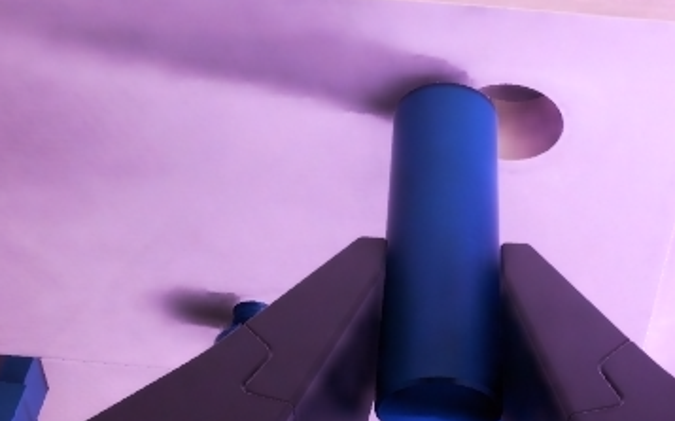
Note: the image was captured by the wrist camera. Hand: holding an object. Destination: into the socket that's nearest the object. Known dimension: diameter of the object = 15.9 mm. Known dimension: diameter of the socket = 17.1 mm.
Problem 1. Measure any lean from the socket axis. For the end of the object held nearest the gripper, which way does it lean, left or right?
right

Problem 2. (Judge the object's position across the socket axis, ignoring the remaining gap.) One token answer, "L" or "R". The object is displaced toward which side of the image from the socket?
L

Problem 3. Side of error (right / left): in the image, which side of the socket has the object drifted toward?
Left

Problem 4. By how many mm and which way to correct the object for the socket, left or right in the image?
10 mm right

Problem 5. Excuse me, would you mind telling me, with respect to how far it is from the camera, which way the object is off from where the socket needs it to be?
Too near the camera

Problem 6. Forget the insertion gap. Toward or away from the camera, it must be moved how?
Away from the camera

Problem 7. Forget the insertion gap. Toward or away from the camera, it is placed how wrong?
Too much toward the camera
